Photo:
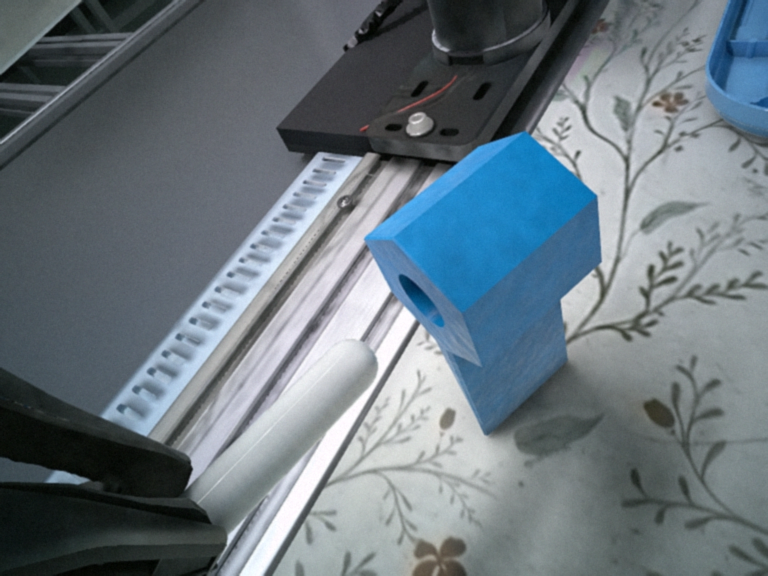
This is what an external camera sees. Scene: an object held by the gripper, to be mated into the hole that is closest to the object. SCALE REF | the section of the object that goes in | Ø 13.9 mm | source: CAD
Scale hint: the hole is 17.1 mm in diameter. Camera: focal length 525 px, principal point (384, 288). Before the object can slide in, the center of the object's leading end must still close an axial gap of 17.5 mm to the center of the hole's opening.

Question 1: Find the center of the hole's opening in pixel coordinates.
(420, 300)
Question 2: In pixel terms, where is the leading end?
(370, 346)
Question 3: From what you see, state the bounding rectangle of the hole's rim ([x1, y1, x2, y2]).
[398, 274, 444, 327]
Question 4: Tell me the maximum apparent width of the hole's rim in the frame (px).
68 px
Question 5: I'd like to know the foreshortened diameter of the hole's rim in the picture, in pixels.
16 px
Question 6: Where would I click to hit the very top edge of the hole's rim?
(398, 275)
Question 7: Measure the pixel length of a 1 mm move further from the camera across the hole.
0.9
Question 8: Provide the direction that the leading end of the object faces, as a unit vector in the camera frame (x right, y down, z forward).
[0.70, -0.70, 0.10]
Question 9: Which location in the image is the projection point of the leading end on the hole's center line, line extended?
(367, 345)
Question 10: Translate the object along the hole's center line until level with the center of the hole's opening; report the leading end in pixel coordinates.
(424, 301)
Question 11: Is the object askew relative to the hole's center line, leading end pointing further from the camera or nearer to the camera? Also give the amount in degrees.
nearer, 5.7°
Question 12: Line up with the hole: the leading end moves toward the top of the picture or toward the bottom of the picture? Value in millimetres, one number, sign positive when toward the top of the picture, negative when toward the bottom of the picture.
0.6
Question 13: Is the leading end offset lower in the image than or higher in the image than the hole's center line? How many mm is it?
lower, 0.6 mm
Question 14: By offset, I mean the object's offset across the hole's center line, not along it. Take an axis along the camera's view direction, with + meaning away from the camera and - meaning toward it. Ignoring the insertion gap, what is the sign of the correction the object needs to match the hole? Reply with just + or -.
+
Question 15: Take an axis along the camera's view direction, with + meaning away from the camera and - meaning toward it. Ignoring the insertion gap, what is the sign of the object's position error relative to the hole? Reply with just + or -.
-
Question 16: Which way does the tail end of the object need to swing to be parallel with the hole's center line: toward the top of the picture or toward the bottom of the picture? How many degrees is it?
up, 5.1°
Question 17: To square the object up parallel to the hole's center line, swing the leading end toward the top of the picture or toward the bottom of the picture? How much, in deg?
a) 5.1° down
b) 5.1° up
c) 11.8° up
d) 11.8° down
a
